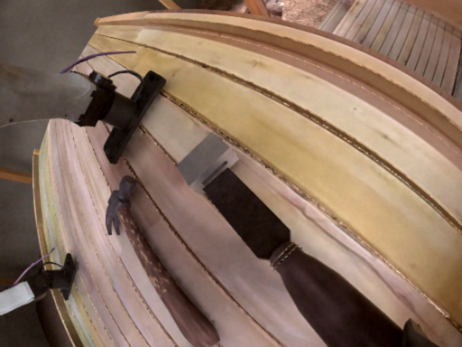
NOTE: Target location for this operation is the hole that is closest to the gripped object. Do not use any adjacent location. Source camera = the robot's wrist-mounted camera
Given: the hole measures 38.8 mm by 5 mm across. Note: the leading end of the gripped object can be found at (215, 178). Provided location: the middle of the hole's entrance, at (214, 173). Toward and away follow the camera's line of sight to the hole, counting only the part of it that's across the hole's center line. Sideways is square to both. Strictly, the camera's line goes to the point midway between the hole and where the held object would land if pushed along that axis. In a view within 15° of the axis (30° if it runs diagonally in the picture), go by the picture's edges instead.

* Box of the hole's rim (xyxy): [200, 159, 228, 186]
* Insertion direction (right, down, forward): [-0.48, -0.49, 0.73]
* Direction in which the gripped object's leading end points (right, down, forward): [-0.49, -0.47, 0.73]
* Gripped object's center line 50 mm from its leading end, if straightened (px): (237, 205)
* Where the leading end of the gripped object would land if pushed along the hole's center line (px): (213, 176)
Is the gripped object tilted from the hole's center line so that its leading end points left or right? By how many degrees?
Left, 1 deg
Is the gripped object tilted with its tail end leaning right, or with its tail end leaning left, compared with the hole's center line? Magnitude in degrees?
Right, 1 deg
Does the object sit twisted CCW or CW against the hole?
It sits twisted 5° CW.
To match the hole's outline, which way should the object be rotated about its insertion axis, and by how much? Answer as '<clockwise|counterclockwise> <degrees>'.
counterclockwise 5
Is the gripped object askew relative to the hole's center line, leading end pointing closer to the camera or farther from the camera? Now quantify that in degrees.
0 deg
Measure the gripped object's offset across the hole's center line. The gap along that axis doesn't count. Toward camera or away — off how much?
3 mm away from the camera.
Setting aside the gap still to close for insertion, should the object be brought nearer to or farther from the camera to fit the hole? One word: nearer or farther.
nearer
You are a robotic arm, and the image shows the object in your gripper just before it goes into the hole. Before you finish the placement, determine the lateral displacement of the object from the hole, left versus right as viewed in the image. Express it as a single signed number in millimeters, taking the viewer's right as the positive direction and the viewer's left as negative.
-3 mm
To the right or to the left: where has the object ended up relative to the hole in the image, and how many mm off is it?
To the left, 3 mm
